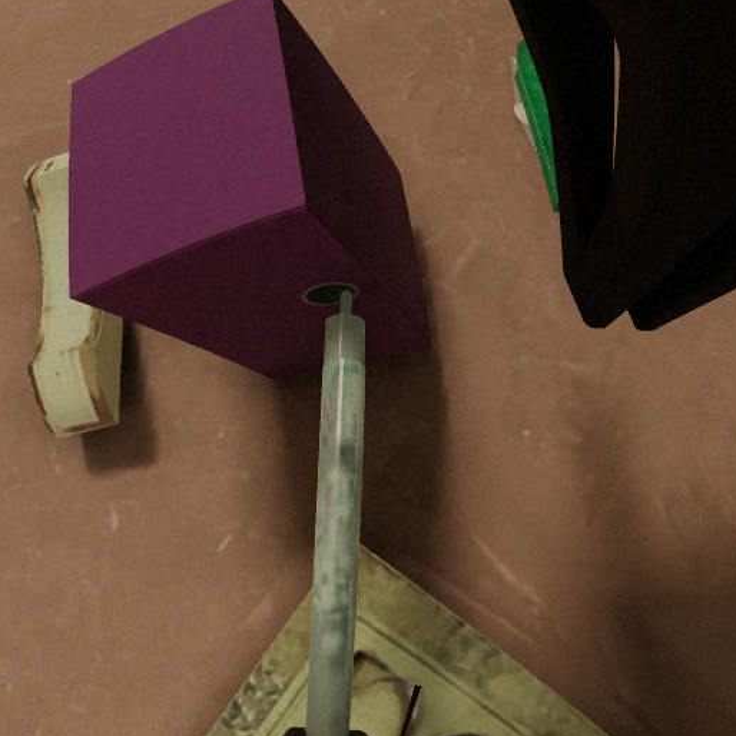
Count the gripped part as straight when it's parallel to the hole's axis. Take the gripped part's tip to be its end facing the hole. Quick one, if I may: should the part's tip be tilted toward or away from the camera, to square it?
Toward
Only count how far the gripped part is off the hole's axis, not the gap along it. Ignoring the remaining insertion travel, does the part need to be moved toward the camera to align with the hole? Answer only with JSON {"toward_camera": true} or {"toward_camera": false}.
{"toward_camera": false}
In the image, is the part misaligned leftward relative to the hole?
No
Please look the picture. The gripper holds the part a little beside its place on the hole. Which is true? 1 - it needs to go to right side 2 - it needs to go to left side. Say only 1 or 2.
2
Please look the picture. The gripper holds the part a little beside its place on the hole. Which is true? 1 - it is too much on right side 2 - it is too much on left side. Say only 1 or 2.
1
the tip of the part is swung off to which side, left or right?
right
